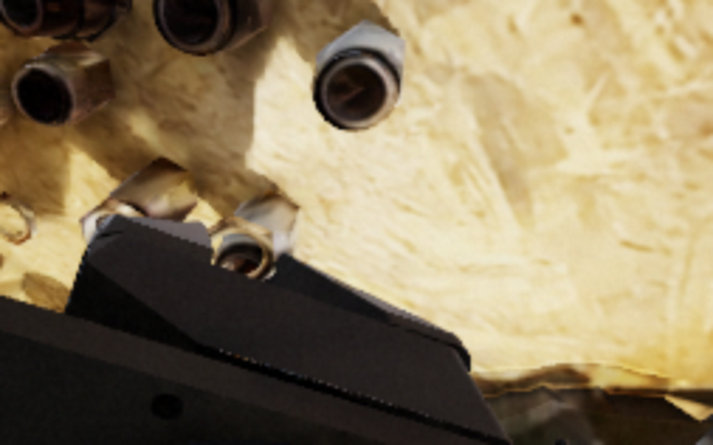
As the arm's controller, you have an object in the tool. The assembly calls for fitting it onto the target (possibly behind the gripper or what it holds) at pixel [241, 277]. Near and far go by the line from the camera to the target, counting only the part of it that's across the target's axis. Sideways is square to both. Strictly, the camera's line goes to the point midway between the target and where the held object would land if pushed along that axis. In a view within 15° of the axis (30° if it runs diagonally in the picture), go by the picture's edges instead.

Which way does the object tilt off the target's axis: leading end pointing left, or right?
left
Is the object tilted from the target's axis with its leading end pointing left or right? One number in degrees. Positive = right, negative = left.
-15
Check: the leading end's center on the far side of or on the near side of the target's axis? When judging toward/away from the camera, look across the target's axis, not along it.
near side
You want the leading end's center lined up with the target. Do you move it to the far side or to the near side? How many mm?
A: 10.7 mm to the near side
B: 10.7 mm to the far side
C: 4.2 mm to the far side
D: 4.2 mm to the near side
B
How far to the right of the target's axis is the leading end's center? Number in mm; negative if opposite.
-5.9
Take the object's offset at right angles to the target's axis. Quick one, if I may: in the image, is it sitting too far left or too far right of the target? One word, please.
left
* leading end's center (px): [235, 252]
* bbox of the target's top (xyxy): [212, 251, 270, 302]
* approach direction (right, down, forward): [0.26, -0.44, 0.86]
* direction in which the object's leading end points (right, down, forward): [-0.01, -0.47, 0.88]
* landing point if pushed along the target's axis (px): [238, 247]
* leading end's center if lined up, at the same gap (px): [238, 283]
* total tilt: 16°
